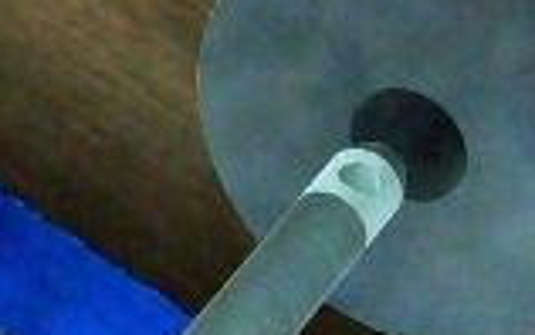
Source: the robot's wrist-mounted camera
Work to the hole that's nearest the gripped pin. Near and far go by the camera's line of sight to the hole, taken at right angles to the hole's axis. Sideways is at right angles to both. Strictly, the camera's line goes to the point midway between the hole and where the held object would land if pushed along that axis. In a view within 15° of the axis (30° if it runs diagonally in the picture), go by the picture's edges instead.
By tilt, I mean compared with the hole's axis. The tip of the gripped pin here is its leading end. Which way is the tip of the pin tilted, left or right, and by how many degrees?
Left, 2.1 degrees

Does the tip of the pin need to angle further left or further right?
Further right

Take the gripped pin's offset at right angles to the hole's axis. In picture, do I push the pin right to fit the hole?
Yes

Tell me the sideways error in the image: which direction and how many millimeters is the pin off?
Left, 0.6 mm
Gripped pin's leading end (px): (381, 163)
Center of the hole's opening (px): (407, 145)
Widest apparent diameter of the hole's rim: 128 px
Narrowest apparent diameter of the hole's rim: 100 px
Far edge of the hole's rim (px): (374, 182)
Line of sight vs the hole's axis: 39.1 degrees
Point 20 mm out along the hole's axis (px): (303, 259)
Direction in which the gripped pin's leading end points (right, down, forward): [0.49, -0.54, 0.68]
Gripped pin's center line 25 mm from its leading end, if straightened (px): (243, 312)
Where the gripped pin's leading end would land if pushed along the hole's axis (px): (402, 141)
